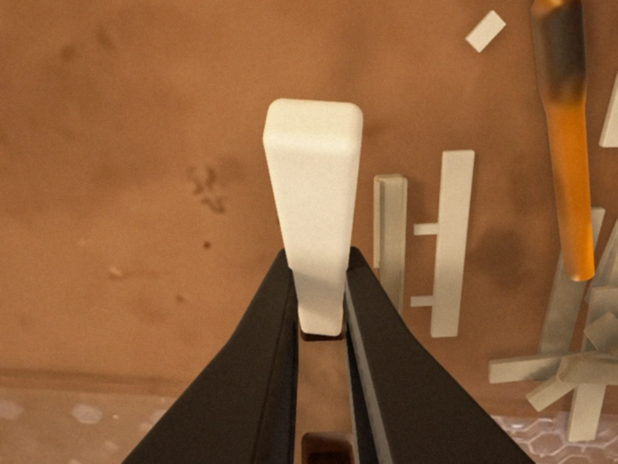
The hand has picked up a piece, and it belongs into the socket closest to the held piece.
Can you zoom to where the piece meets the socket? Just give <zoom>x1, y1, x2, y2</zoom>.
<zoom>250, 210, 400, 360</zoom>
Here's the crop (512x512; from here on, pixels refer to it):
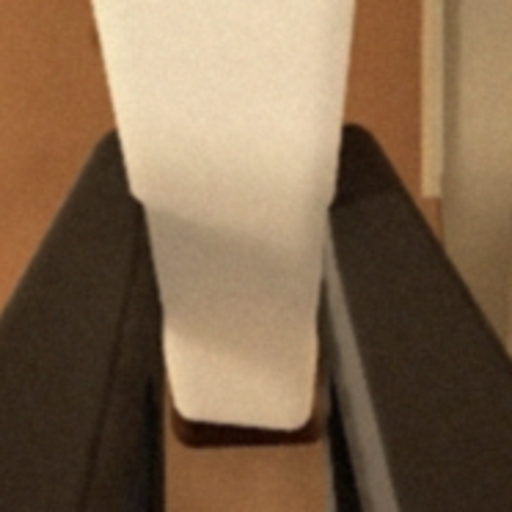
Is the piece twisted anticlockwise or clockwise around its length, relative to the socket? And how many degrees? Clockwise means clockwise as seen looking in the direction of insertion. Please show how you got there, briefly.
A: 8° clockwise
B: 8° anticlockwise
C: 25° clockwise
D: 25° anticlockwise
Across its leading end, its midline runs from (178,379) to (311,393)
Matched to the socket, that would run from (177,388) to (312,384)
So it's rolled about 8° clockwise
So: A
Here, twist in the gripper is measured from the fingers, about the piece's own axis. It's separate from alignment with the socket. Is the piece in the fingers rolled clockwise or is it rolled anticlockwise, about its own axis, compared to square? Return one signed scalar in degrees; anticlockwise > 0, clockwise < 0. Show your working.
Across its leading end, its midline runs from (178,379) to (311,393)
Square in the fingers, that would run from (177,388) to (312,384)
So it's rolled about 7° clockwise
So: -7
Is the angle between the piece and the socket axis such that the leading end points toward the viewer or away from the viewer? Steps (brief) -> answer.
Leading end at (244,386)
50 mm back along its center line: (235,162)
If it were straight, that would be at (225,63)
The difference has a component of 95.5 px toward the viewer
At about 14.52 px/mm, that's 95.5 / 14.52 = 6.6 mm
Its back end leans asin(6.6 / 50) = 8° that way, so its leading end points away from the viewer
So: Away
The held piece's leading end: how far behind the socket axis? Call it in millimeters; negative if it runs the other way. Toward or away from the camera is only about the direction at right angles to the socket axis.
0.3
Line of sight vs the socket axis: 22°
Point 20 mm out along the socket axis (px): (244,292)
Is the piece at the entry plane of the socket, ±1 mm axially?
Yes
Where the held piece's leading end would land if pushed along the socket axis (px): (245,390)
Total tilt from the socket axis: 8°
